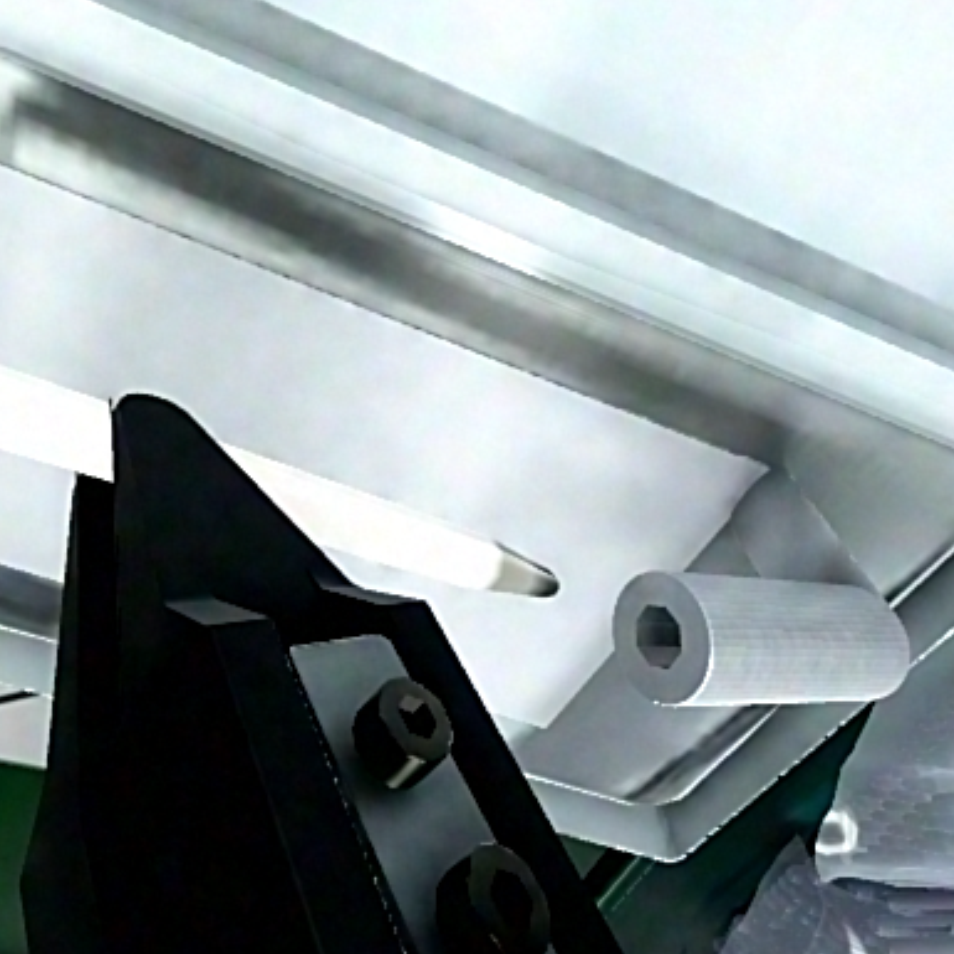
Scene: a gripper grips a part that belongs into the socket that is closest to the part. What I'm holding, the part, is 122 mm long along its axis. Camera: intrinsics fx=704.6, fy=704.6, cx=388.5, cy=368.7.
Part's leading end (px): (552, 586)
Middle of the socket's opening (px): (657, 636)
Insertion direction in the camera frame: [0.89, 0.18, 0.42]
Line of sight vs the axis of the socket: 43 deg
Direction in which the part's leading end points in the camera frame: [0.81, 0.37, 0.45]
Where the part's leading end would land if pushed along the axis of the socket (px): (652, 592)
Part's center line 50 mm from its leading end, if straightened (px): (215, 566)
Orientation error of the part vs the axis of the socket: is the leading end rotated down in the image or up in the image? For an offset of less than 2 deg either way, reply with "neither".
Down
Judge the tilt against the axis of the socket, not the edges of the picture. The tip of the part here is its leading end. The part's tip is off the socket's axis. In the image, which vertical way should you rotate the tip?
Up
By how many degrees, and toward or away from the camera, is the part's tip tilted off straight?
6 degrees, away from the camera.
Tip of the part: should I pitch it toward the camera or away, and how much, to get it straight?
Toward, 6°
